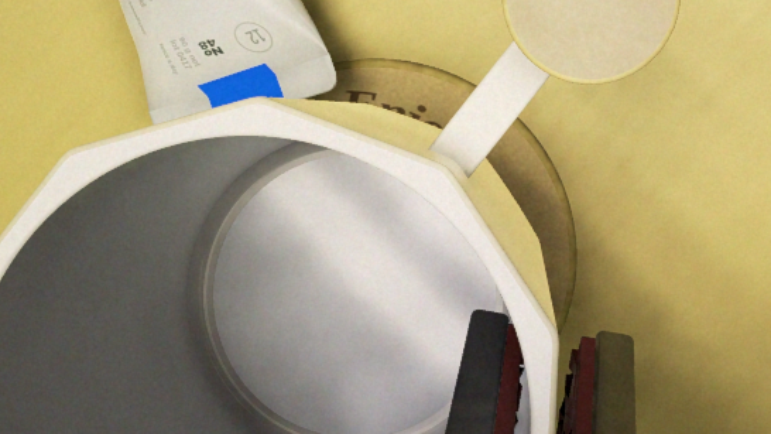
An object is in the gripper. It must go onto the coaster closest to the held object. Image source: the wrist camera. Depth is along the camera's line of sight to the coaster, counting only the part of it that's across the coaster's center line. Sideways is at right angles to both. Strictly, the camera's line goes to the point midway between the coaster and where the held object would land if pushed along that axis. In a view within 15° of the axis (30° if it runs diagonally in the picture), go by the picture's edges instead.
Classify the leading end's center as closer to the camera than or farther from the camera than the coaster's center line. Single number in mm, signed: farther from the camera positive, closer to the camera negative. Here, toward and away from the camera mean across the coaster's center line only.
-0.5

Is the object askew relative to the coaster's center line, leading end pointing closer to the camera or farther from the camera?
Farther
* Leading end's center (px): [357, 292]
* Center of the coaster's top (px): [377, 258]
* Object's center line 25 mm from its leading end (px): [340, 312]
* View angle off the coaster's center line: 18°
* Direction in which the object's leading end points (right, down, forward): [0.02, -0.02, 1.00]
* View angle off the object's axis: 12°
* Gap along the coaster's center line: 29.7 mm
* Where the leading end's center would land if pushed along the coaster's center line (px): [378, 257]
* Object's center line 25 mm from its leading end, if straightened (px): [336, 328]
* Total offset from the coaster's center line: 0.5 mm
